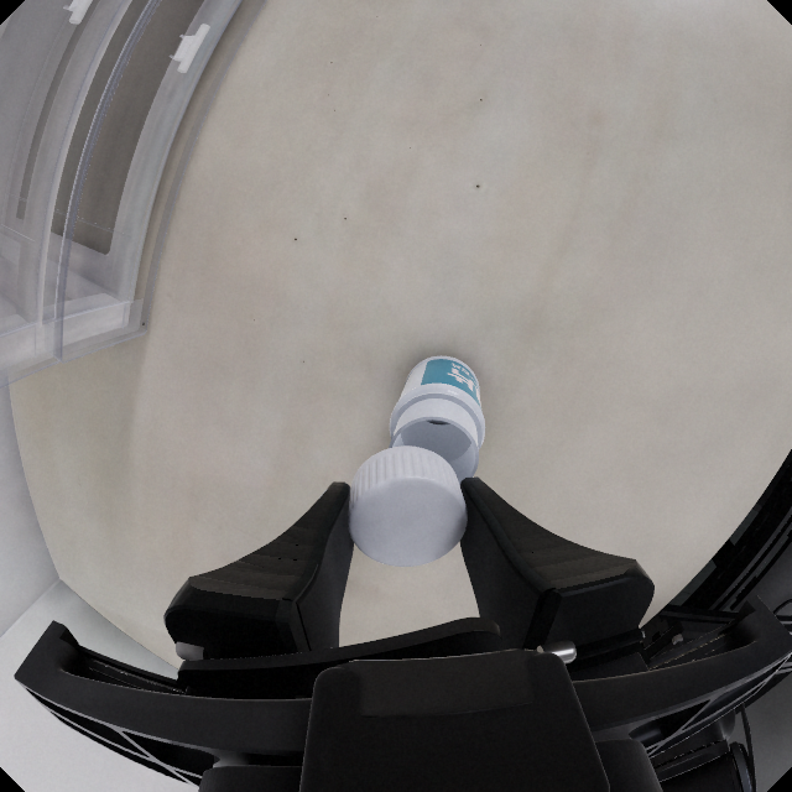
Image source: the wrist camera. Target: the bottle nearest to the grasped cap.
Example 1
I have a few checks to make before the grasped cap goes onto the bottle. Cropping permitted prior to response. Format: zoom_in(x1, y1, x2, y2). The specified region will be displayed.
zoom_in(300, 350, 570, 620)
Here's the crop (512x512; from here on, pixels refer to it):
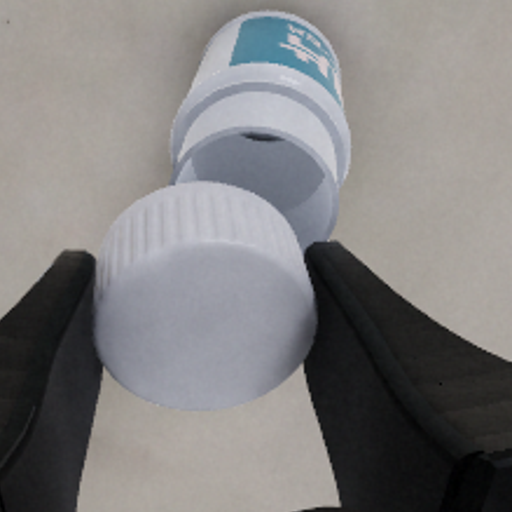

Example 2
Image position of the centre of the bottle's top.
(252, 205)

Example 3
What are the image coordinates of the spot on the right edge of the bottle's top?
(337, 220)

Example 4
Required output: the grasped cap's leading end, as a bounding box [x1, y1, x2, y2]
[96, 180, 299, 347]

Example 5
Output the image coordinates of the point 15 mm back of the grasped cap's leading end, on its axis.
(204, 323)

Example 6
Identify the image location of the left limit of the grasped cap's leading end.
(96, 260)

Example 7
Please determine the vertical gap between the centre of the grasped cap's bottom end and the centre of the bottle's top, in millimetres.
8.2 mm

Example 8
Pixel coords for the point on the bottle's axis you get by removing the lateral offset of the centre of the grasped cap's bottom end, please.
(249, 229)

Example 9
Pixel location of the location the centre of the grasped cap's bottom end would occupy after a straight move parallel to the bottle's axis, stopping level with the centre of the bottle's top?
(204, 245)

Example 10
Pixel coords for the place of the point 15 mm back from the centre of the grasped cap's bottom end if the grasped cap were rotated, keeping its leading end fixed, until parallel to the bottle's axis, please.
(185, 323)

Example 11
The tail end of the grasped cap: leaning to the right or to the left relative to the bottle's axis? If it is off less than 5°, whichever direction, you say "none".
Right

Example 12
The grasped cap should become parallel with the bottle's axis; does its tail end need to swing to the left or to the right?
Left

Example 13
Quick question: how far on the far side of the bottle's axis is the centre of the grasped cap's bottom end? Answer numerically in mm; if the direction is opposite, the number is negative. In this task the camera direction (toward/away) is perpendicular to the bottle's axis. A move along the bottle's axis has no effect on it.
10.3

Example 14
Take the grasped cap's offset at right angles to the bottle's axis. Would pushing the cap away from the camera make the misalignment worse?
Yes

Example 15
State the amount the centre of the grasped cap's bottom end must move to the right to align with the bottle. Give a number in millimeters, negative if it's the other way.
7.1

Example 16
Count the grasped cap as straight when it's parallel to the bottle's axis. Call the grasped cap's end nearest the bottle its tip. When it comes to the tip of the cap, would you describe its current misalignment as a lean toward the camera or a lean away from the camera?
Away

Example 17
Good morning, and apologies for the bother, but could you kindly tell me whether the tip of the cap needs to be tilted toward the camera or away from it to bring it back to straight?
Toward
